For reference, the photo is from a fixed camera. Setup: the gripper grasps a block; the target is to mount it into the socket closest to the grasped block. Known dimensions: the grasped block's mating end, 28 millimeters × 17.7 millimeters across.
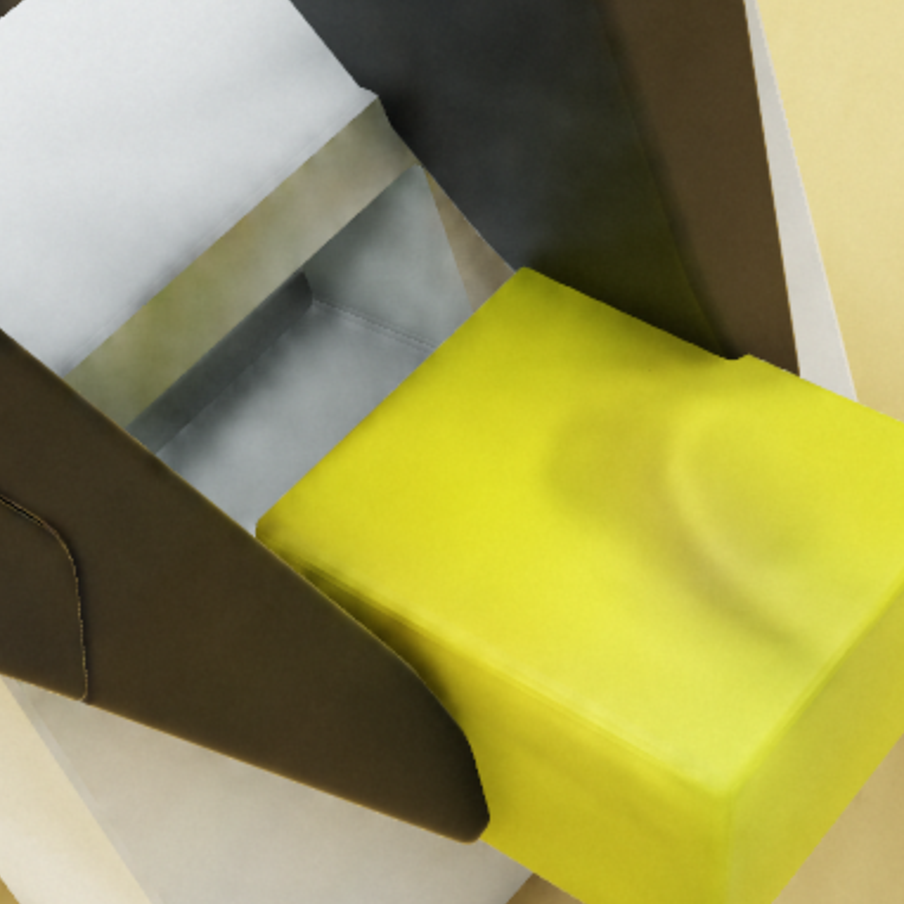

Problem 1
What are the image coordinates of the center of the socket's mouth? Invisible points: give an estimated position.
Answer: [312, 412]
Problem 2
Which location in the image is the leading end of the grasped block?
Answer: [402, 478]
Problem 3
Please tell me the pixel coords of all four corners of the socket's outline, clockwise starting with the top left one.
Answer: [89, 460], [417, 158], [500, 371], [206, 665]
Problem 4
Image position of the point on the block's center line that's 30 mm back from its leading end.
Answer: [825, 705]
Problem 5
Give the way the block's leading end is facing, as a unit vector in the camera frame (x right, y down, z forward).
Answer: [-0.77, -0.39, 0.51]
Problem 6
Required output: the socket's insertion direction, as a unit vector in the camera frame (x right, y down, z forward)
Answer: [-0.68, -0.29, 0.67]
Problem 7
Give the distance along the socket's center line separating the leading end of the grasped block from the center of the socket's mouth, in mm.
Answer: 6 mm
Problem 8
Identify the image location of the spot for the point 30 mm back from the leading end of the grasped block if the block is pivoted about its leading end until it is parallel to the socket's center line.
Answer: [795, 663]
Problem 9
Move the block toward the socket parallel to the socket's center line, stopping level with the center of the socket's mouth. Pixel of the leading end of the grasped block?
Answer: [340, 449]
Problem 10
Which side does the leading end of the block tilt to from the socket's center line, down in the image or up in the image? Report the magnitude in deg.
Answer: up, 3°
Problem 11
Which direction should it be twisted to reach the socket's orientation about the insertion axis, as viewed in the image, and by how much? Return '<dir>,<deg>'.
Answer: counterclockwise,6
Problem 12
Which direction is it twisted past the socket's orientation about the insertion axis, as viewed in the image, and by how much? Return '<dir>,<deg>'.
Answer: clockwise,6
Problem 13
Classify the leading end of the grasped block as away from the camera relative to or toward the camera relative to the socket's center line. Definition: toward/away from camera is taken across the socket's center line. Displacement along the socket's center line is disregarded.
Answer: away
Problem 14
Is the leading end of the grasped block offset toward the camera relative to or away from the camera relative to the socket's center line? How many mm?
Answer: away, 4 mm
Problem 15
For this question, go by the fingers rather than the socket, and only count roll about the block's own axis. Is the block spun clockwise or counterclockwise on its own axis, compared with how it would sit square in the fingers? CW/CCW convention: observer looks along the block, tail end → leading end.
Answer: clockwise
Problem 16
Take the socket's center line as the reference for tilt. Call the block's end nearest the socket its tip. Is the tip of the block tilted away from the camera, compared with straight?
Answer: No
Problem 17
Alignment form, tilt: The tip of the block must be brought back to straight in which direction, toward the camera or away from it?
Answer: The tip must be brought back 11° away from the camera.
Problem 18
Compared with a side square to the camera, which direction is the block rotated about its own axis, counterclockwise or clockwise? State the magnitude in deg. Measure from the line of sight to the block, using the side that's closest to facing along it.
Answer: clockwise, 34°
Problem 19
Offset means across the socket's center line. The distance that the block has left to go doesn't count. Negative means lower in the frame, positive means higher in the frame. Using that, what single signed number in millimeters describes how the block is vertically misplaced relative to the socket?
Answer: -1 mm
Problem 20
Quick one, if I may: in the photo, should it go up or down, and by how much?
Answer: Up, 1 mm
